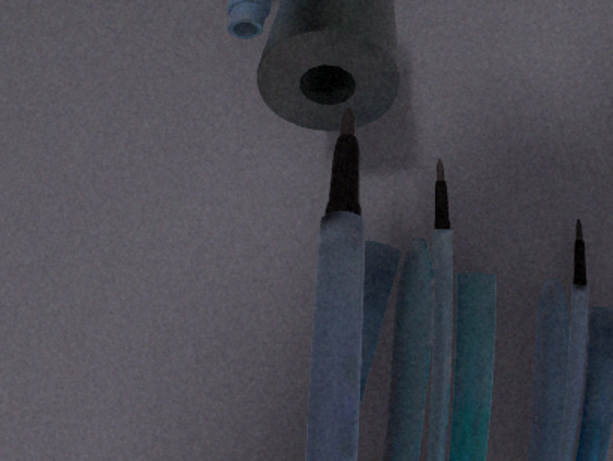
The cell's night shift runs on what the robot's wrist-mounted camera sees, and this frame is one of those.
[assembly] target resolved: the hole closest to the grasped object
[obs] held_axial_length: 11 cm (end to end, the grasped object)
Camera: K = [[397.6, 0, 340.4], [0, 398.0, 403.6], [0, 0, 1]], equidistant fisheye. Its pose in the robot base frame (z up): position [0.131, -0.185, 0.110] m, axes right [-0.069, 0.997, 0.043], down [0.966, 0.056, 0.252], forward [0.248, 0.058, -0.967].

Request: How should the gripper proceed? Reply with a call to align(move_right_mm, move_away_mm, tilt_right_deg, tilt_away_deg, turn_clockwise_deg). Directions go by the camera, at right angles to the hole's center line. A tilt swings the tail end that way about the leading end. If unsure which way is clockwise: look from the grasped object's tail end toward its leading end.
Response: align(-3.6, 2.2, 0, -1, 0)

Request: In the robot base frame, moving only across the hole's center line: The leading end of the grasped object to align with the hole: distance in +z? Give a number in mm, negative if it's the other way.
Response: -2.0

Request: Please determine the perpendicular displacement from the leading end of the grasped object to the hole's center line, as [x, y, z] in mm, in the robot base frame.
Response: [0.8, -3.6, -2.0]

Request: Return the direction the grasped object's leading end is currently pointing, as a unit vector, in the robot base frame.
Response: [-0.94, 0.00, -0.34]

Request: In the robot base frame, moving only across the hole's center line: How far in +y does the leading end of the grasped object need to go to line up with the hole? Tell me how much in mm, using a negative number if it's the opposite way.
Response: -3.6
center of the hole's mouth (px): (327, 85)
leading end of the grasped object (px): (348, 108)
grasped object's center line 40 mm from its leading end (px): (334, 377)
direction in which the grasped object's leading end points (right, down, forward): [0.05, -0.99, 0.10]
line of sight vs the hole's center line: 38°
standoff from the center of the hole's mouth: 8.3 mm
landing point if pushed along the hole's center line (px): (351, 77)
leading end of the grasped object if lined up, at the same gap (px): (323, 117)
